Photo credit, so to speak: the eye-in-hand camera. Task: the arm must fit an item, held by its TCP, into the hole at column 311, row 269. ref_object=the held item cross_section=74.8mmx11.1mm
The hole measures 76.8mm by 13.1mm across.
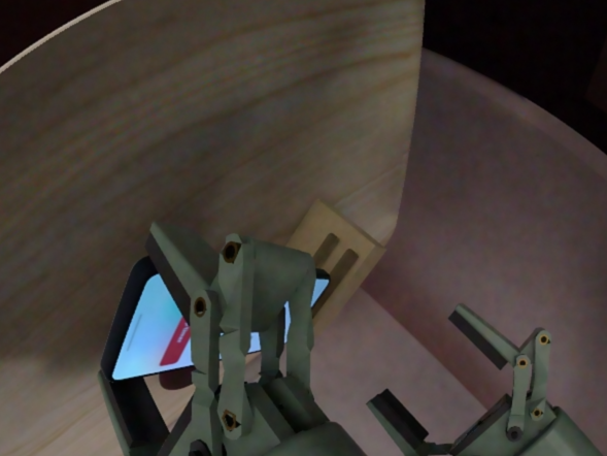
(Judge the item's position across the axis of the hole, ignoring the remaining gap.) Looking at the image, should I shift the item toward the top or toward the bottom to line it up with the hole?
Shift it toward the top of the image.
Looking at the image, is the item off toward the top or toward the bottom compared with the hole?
It's off toward the bottom of the image.
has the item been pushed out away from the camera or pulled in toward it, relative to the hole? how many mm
pulled in toward the camera, 13 mm
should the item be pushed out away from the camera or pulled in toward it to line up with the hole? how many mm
pushed out away from the camera, 13 mm
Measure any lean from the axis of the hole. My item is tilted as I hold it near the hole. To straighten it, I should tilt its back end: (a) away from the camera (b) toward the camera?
a
